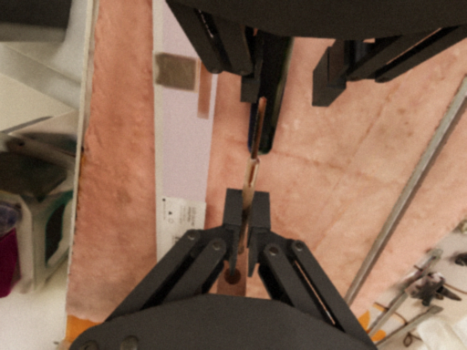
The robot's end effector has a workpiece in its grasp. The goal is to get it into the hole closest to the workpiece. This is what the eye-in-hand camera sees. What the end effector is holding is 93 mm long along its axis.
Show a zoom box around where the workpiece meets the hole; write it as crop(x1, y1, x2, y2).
crop(190, 210, 290, 310)
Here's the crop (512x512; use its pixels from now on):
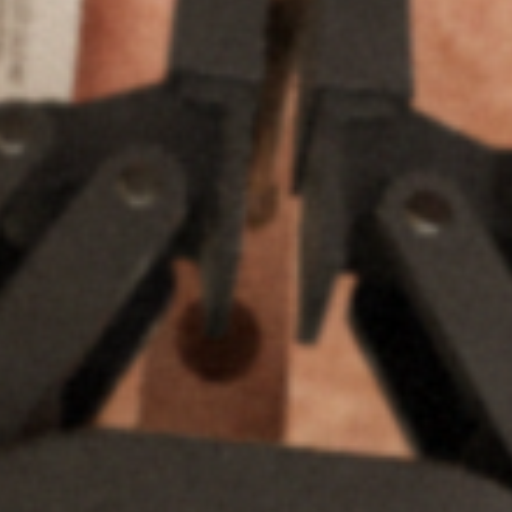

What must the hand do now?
Move the workpiece 3 mm towards the camera. Then guide it straight in.

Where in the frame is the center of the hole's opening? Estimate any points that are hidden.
(218, 337)

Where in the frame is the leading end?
(246, 201)

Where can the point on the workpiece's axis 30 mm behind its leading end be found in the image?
(274, 45)

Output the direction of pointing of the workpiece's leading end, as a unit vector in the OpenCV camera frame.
[-0.08, 0.72, 0.69]

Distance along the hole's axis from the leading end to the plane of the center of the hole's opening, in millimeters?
29 mm

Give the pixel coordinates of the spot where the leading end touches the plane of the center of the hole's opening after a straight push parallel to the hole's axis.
(226, 313)
